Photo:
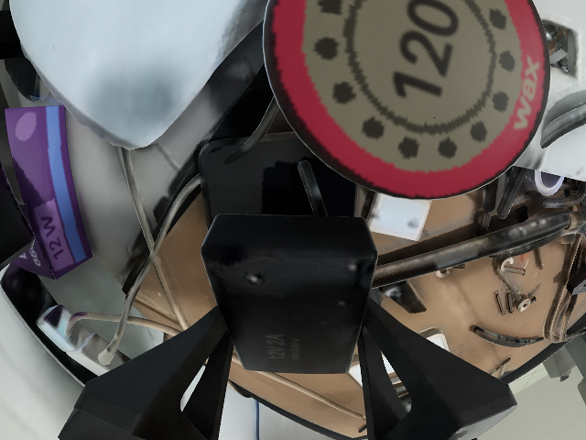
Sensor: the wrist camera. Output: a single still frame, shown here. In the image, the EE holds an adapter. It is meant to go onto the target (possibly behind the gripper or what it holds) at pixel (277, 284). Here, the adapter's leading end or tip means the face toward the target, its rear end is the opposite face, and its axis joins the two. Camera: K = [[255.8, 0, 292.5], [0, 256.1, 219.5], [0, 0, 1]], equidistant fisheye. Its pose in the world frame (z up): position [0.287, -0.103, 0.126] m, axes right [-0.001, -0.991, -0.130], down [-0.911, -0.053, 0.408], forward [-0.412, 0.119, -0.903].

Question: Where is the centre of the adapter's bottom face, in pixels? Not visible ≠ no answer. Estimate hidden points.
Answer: (297, 299)

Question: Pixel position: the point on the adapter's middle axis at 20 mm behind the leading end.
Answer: (296, 336)

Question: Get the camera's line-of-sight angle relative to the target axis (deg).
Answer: 40°

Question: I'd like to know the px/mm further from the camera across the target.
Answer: 1.4

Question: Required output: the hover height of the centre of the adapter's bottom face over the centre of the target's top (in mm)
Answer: 22.6 mm

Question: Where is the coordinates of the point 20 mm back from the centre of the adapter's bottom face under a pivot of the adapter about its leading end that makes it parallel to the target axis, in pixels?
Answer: (291, 331)

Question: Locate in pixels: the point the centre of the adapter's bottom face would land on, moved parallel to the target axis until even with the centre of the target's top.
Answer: (302, 271)

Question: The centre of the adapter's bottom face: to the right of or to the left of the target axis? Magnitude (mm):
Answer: Right, 11.4 mm

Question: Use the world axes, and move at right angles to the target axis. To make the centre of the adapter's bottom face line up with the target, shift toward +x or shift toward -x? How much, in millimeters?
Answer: -x, 10.5 mm

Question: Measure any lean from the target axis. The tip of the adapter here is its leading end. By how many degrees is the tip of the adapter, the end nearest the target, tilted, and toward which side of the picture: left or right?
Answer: 8° to the left

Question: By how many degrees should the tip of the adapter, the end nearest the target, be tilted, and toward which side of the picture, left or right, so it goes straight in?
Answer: 8° to the right

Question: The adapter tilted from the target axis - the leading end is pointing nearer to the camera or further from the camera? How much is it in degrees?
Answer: Nearer, 9°

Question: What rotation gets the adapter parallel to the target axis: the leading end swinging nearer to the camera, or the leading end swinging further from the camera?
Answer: Further

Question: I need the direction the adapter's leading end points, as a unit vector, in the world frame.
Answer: [0.17, 0.11, -0.98]

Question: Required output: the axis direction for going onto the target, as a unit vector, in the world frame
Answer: [0.00, 0.00, -1.00]

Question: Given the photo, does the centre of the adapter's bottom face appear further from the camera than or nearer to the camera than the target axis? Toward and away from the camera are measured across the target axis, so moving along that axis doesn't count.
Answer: Nearer

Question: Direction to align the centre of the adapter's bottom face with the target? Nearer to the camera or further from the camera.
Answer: Further

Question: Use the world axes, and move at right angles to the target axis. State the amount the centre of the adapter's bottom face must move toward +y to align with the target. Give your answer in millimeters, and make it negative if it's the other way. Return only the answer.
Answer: 13.6
